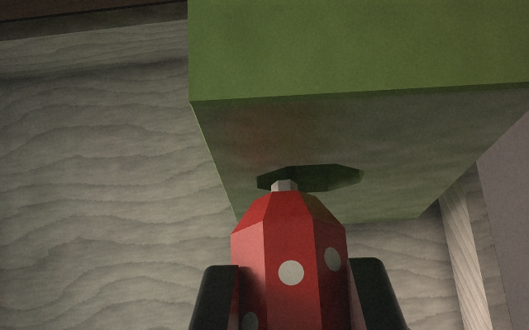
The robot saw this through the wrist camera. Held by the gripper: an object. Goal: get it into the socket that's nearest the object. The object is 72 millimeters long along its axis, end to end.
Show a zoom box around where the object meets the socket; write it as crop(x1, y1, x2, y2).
crop(120, 50, 400, 330)
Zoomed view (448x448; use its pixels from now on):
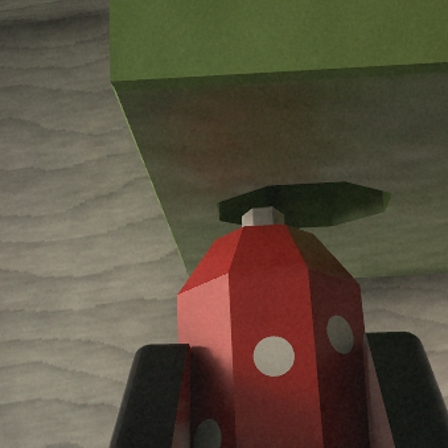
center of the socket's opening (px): x=303, y=207
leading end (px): x=262, y=214
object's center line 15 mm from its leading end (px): x=270, y=325
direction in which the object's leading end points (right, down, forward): [-0.05, -0.90, 0.44]
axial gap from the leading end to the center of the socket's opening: 1 mm
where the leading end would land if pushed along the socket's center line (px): x=262, y=203

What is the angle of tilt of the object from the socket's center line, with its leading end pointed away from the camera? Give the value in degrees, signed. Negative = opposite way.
+9.5

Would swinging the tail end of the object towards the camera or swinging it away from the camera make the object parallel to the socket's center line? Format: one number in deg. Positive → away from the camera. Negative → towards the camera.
+9.5

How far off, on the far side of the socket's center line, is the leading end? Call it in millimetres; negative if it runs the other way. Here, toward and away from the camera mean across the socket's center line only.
-3
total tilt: 9.5°
